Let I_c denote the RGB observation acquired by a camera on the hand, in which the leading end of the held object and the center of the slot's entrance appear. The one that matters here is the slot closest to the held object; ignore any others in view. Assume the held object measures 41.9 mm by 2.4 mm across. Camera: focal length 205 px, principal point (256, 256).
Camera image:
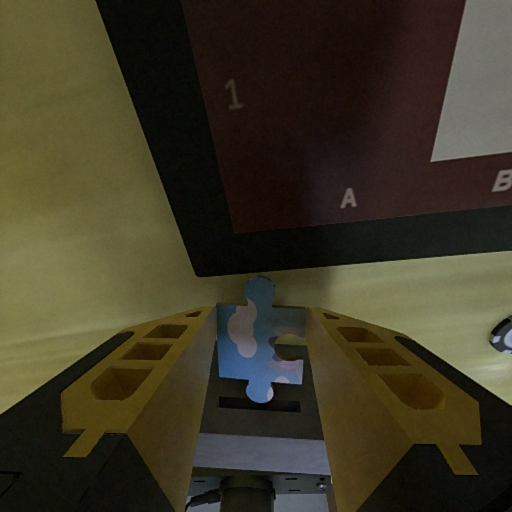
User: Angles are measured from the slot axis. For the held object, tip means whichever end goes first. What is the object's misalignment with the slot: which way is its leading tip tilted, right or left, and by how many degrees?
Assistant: Right, 4 degrees
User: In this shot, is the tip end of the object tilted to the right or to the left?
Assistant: It's tilted to the right.
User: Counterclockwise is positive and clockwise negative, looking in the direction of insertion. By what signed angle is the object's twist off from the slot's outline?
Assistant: -5°
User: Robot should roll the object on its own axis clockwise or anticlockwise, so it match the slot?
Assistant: anticlockwise
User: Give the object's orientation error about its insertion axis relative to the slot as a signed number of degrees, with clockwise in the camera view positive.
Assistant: 5°
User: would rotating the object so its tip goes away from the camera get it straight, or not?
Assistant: yes
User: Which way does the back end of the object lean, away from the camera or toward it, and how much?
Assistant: Away from the camera, 13 degrees.
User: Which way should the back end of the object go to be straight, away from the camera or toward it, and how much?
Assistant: Toward the camera, 13 degrees.
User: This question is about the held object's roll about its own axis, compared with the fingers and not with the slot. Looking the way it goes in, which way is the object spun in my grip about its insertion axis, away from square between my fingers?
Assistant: Clockwise
